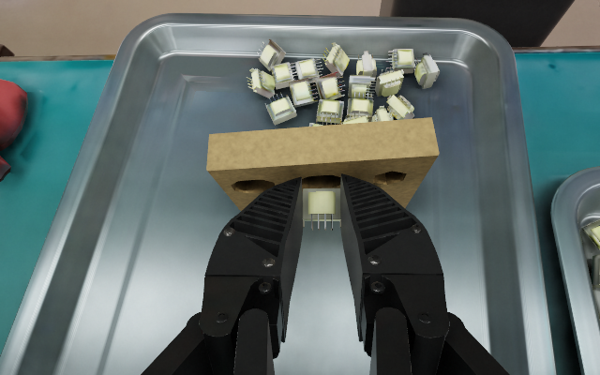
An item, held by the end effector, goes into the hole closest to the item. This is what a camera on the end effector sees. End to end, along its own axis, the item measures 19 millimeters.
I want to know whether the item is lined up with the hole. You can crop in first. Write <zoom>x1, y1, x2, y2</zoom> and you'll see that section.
<zoom>270, 150, 370, 250</zoom>
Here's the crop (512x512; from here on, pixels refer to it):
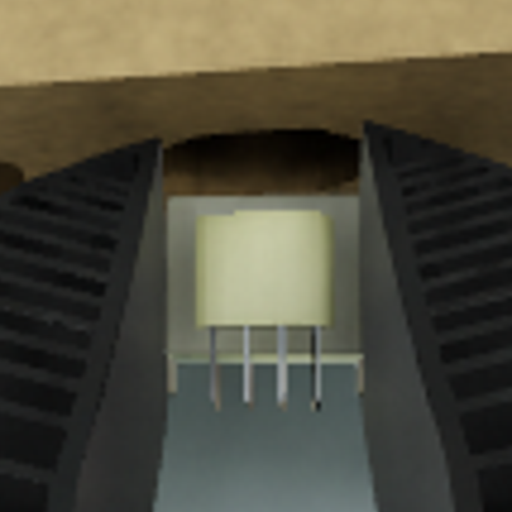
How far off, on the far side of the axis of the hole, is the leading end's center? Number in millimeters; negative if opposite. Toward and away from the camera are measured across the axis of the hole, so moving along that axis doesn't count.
0.2
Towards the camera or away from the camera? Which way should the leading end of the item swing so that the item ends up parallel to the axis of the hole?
Away
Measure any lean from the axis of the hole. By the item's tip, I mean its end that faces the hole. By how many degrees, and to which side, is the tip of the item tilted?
3° to the right
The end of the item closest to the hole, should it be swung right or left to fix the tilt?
It should be swung left.
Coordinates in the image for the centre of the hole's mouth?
(258, 166)
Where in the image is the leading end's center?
(264, 201)
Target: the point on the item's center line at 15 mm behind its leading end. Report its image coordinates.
(265, 364)
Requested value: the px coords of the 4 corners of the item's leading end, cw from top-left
(166, 195), (362, 193), (360, 207), (172, 209)
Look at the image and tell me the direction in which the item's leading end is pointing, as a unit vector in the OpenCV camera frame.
[0.01, -0.98, 0.21]
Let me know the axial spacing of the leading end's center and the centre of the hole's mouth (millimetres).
3.5 mm
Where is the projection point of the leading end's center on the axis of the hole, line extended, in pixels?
(260, 201)
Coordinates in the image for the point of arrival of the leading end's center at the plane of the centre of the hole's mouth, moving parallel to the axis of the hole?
(262, 166)
